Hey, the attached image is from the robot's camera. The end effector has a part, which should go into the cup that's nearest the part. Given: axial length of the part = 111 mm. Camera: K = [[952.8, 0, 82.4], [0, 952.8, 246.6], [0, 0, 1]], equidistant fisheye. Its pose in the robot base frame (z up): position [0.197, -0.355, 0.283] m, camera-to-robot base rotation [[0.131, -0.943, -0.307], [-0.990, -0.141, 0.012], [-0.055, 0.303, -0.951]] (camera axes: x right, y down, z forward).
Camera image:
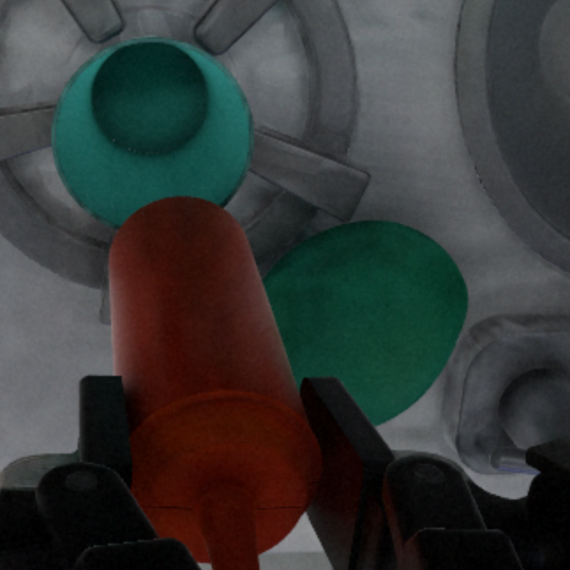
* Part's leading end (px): (179, 260)
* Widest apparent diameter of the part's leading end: 142 px
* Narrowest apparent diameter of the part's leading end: 127 px
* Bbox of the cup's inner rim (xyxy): [56, 42, 249, 231]
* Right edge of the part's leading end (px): (249, 260)
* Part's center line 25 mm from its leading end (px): (188, 309)
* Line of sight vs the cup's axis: 11.2°
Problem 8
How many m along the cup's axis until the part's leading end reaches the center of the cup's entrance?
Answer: Hard to tell from nearly end-on: roughly 0.000 to 0.010 m. A look from the side would settle it.
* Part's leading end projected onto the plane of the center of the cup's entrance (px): (179, 257)
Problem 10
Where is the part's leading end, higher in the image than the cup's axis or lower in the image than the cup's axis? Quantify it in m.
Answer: 0.030 m lower
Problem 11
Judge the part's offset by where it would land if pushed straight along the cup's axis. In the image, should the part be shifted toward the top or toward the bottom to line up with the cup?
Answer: Toward the top
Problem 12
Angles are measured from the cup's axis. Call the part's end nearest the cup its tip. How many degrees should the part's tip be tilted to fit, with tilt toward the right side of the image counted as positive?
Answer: 2.6°
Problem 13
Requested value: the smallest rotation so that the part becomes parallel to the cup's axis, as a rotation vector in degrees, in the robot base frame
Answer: [-4, 7, 0]
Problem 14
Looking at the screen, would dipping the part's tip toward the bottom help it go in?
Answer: Yes
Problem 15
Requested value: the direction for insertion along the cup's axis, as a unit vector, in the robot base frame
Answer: [0.00, 0.00, -1.00]
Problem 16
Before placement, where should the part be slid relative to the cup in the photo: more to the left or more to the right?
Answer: It should be slid more to the left.
